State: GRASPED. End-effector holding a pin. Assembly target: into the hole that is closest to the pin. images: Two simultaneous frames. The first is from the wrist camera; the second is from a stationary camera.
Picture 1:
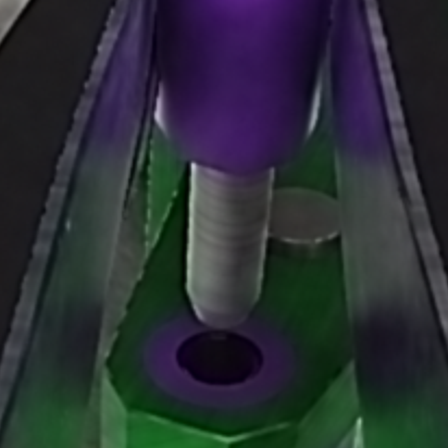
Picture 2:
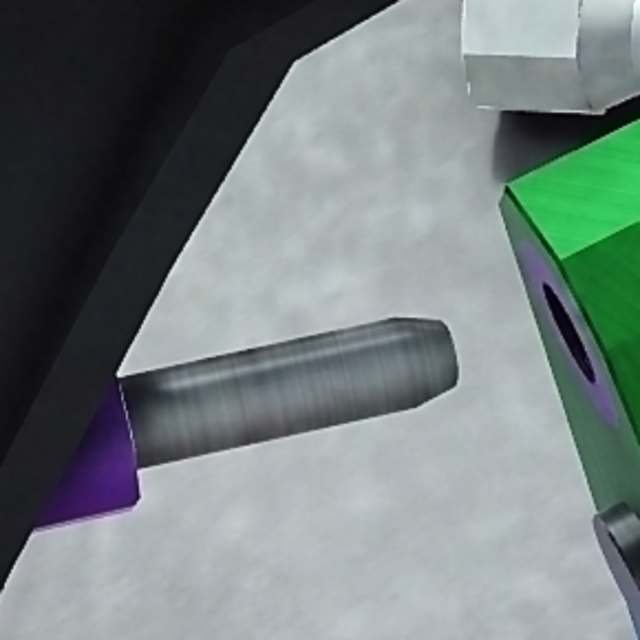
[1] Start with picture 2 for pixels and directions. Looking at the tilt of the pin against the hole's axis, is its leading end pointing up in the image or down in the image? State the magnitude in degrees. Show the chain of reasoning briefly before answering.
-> Leading end at [449, 352]
30 mm back along its center line: [108, 427]
If it were straight, that would be at [137, 514]
The difference has a component of 90.2 px up in the image
At about 11.83 px/mm, that's 90.2 / 11.83 = 7.6 mm
Its back end leans asin(7.6 / 30) = 15° that way, so its leading end points down in the image
Answer: 15° down
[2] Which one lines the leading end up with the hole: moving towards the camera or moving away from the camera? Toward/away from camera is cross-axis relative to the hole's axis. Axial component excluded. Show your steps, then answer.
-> Picture 2: leading end at [449, 352], hole at [570, 333]
Picture 1: leading end at [221, 309], hole at [219, 358]
Let g be the gap along the axis, d the offset away from picture 2's camera, and s the offset downward in picture 2
s ≈ -3.3 mm
In picture 2 it looks 9.9 mm out along the axis: 0.99 g + 0.13 d = 9.9
In picture 1 it looks -0.1 mm across the axis (right is positive): 0.92 d - 0.39 s = -0.1
Solving: g = 10.2 mm, d = -1.5 mm
Answer: away
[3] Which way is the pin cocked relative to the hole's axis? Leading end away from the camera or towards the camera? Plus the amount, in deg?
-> 6° away
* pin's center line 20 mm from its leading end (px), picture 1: [231, 187]
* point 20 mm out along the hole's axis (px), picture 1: [228, 218]
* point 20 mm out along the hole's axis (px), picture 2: [364, 440]
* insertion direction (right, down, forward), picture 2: [0.89, -0.46, 0.06]
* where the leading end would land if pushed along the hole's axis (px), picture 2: [554, 298]
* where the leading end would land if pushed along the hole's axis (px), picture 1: [217, 377]
